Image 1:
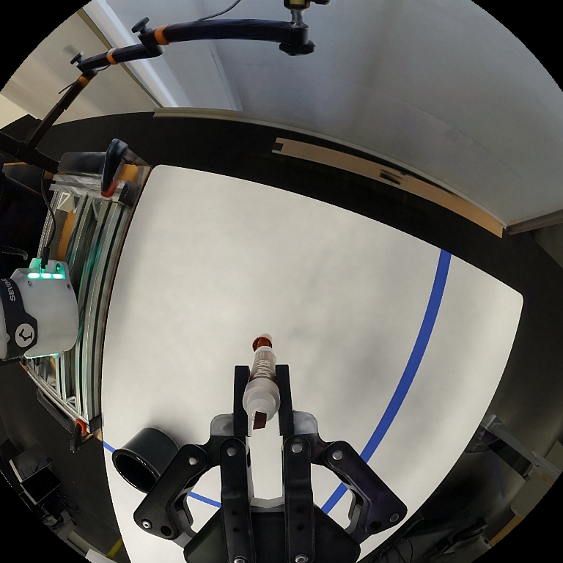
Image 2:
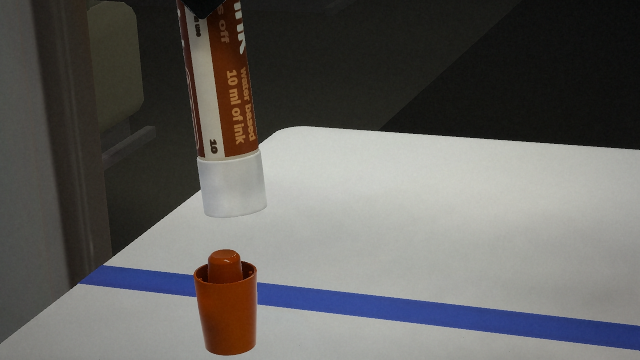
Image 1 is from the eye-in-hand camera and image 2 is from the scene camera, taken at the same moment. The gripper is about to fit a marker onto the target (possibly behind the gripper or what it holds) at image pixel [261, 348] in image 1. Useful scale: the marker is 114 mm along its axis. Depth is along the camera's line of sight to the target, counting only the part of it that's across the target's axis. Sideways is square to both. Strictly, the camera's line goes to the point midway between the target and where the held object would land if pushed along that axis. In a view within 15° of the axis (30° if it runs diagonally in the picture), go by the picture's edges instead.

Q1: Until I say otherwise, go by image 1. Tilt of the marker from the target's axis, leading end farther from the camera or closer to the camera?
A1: farther
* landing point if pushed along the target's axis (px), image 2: (238, 247)

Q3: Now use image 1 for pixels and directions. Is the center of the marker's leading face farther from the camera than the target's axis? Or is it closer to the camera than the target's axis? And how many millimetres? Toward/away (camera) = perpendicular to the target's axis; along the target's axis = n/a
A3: 1.7 mm farther

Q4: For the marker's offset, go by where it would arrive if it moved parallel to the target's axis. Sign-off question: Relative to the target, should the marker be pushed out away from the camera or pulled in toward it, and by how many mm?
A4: In toward the camera, 1.7 mm
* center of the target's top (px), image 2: (223, 253)
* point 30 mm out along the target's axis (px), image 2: (215, 152)

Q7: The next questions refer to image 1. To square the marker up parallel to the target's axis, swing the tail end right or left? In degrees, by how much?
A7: 4 degrees left
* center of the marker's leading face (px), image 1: (264, 356)
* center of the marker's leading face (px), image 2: (236, 209)
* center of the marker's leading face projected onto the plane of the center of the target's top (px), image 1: (266, 352)
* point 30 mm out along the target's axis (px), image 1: (256, 358)

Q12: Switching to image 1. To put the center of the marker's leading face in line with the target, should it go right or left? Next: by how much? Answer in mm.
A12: 5.6 mm left
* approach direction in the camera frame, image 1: [0.05, 0.01, 1.00]
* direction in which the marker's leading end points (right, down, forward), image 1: [-0.05, 0.08, 1.00]
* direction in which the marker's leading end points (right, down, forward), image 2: [0.12, 0.97, 0.23]
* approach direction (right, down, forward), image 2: [0.05, 0.94, 0.33]
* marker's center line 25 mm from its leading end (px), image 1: (264, 364)

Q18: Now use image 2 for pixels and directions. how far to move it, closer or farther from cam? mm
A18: closer, 3.9 mm
